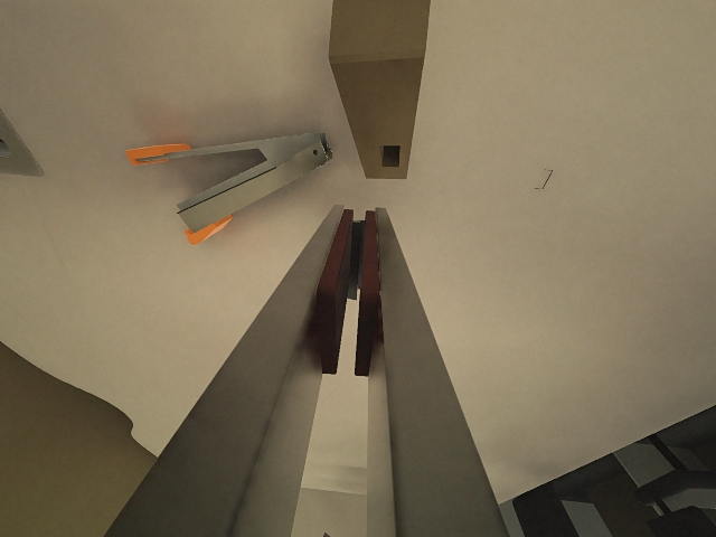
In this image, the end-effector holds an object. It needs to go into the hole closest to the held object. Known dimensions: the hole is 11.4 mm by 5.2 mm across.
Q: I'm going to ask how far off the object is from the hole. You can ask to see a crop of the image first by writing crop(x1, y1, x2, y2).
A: crop(230, 100, 480, 350)
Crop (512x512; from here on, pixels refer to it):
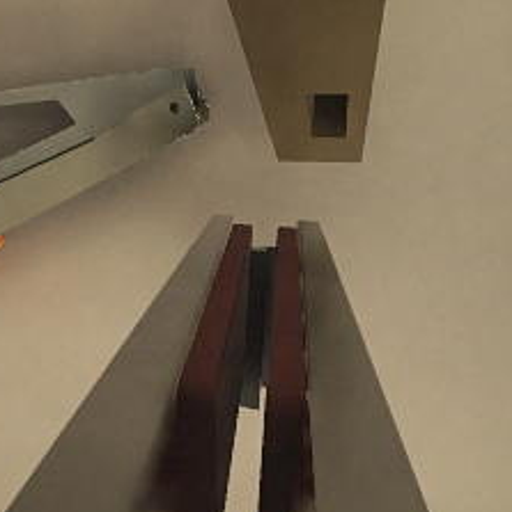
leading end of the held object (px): (267, 248)
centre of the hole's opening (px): (327, 118)
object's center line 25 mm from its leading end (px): (257, 391)
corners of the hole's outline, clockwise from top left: (305, 94), (348, 94), (346, 137), (310, 137)
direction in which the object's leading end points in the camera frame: [0.06, -0.95, -0.29]
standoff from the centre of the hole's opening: 17 mm
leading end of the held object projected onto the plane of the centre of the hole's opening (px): (276, 144)
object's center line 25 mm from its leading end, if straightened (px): (253, 403)

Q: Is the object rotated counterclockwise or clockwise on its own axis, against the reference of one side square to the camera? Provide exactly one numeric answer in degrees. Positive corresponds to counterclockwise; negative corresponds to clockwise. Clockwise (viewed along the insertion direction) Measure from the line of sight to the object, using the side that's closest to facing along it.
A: 18

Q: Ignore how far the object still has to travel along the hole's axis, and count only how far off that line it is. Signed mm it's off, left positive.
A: 7 mm

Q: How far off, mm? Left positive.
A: 7 mm

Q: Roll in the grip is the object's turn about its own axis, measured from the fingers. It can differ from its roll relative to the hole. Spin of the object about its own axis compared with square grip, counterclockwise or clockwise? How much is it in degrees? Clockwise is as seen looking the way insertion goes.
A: counterclockwise, 17 degrees

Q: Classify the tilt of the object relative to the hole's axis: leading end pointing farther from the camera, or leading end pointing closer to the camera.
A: closer

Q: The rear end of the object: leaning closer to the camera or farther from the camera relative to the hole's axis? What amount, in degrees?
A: farther, 16 degrees

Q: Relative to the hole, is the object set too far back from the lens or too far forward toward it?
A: Too far back from the lens, 9 mm.

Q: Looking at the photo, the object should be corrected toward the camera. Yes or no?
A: Yes
